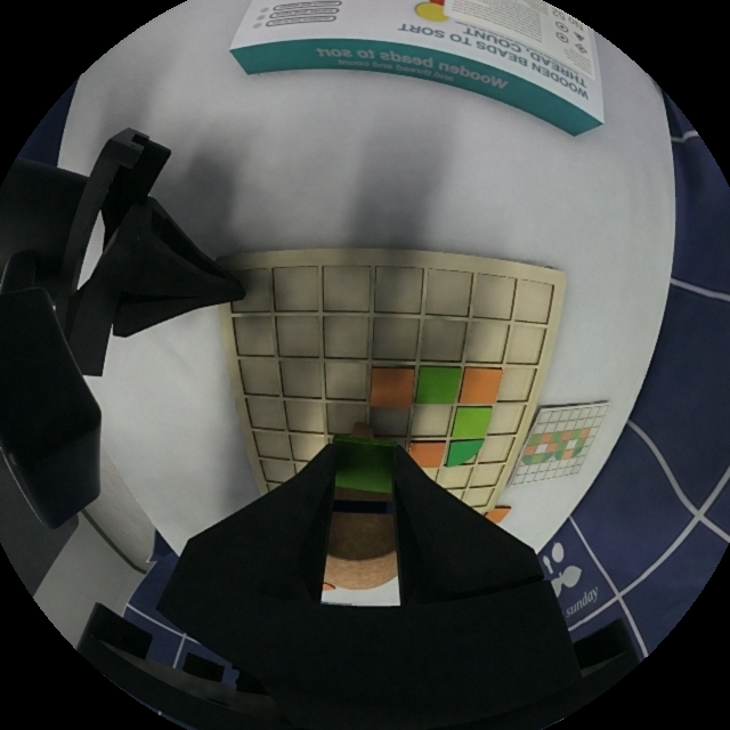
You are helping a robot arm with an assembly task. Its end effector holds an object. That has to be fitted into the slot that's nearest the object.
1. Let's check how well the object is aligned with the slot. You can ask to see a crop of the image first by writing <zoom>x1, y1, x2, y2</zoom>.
<zoom>300, 420, 420, 540</zoom>
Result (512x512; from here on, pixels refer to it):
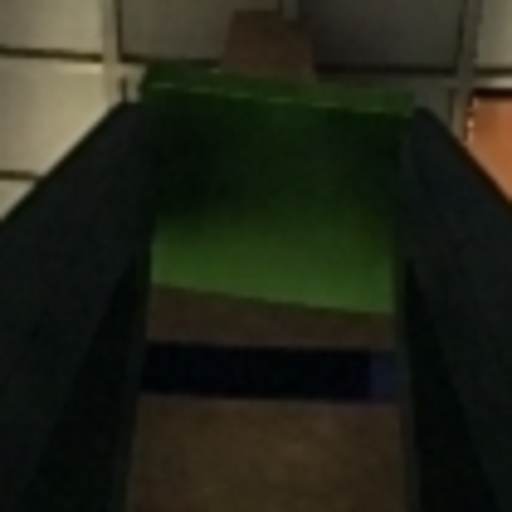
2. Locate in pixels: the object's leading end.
[272, 289]
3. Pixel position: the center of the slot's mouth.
[245, 372]
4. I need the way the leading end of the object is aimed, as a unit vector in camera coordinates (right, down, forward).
[-0.03, 0.95, 0.32]
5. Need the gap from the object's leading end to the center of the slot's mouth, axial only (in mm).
14.5
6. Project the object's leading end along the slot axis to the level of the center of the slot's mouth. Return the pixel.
[271, 370]
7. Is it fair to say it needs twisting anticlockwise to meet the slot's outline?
Yes
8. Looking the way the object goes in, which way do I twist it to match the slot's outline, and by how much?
Counterclockwise, 7°
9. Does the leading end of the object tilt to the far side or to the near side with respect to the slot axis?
Near side
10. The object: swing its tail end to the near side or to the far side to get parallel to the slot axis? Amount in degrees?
5° to the near side
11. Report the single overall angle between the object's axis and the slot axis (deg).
6
